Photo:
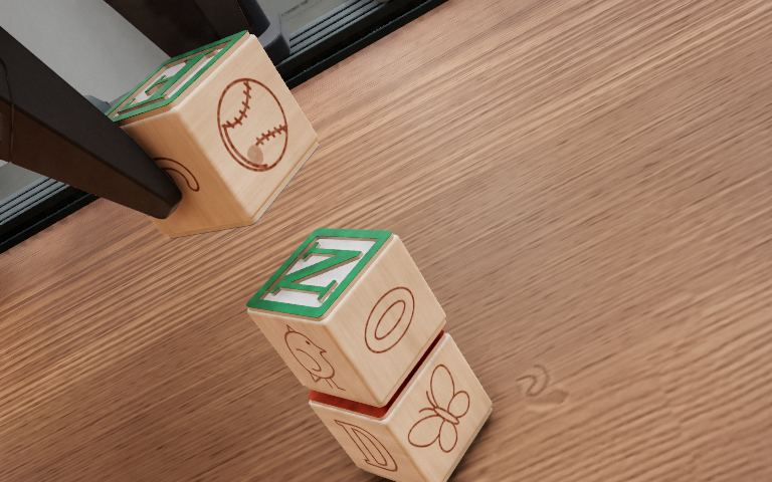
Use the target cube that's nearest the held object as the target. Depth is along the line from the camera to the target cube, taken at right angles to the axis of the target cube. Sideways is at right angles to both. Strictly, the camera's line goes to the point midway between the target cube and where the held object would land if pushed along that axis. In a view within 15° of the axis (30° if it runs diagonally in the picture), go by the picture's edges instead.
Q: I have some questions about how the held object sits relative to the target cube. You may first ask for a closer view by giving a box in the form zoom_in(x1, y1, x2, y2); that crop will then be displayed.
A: zoom_in(40, 0, 470, 430)
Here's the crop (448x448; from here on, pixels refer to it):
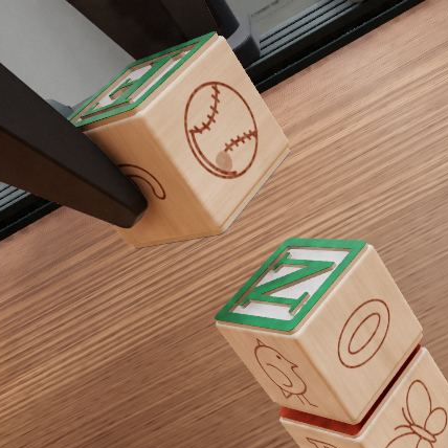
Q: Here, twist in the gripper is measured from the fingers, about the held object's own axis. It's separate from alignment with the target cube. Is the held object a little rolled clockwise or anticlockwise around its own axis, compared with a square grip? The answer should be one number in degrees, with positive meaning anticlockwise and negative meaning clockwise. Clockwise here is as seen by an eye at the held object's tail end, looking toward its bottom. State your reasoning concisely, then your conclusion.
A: Across its bottom, its midline runs from (175, 242) to (246, 160)
Square in the fingers, that would run from (166, 243) to (255, 158)
So it's rolled about 12° anticlockwise
Final answer: 12
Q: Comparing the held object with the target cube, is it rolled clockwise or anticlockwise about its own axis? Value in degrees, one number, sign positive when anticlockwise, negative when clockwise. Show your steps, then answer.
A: Across its bottom, its midline runs from (175, 242) to (246, 160)
Matched to the target cube, that would run from (167, 243) to (254, 158)
So it's rolled about 11° anticlockwise
Final answer: 11
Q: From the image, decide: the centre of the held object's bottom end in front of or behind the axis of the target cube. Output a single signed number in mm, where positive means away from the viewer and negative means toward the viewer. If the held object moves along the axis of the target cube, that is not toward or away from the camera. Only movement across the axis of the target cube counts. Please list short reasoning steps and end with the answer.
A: Bottom at (212, 199), target cube at (288, 280)
Gap along the axis ≈ 24.9 mm
Pushed straight on, it lands at (271, 283)
Its miss has a component of 6.6 px away from the viewer
Scale that way ≈ 2.01 px/mm
Offset = 6.6 / 2.01 = 3.3 mm
Final answer: 3.3
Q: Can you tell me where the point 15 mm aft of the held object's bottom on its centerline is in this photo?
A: (173, 142)
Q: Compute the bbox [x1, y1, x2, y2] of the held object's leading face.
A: [131, 148, 293, 250]
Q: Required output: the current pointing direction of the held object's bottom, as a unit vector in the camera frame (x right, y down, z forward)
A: [0.47, 0.75, 0.46]
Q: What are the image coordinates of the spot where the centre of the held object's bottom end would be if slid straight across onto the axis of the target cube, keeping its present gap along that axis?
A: (230, 194)
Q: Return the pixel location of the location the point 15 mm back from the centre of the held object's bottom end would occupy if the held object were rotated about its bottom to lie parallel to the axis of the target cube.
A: (173, 143)
